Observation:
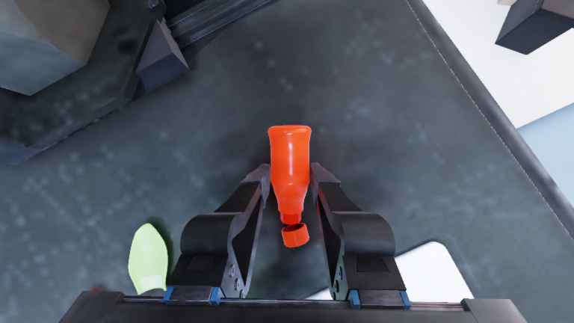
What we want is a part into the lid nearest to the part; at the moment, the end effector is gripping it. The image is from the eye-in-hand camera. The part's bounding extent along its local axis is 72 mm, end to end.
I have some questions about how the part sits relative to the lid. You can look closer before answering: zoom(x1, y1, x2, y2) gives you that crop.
zoom(220, 170, 330, 280)
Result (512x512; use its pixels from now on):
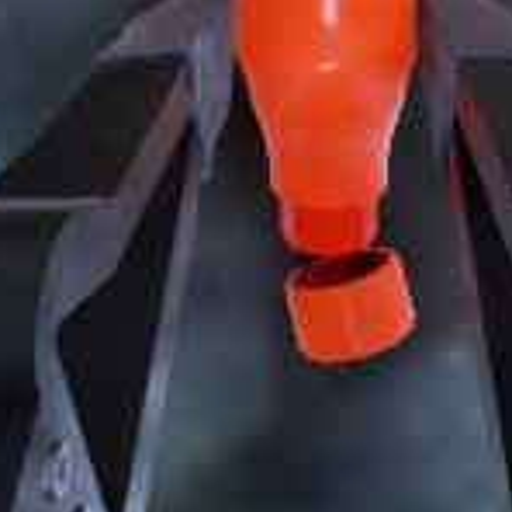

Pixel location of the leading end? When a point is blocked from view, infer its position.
(329, 233)

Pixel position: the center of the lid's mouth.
(340, 268)

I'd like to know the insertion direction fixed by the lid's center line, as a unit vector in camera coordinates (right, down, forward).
[0.25, 0.97, -0.02]

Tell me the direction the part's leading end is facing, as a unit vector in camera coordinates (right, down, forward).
[0.02, 0.97, 0.22]

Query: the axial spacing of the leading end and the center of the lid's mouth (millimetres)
8

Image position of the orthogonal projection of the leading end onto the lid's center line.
(329, 224)

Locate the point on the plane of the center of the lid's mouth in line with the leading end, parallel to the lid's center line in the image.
(341, 278)

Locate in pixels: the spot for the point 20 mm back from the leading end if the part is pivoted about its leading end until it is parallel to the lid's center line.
(299, 116)

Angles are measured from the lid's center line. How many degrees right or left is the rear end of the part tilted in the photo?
12° right.

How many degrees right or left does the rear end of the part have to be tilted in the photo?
12° left.

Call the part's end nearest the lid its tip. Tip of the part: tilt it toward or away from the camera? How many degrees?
Toward, 15°

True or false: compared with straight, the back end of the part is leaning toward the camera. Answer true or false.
true
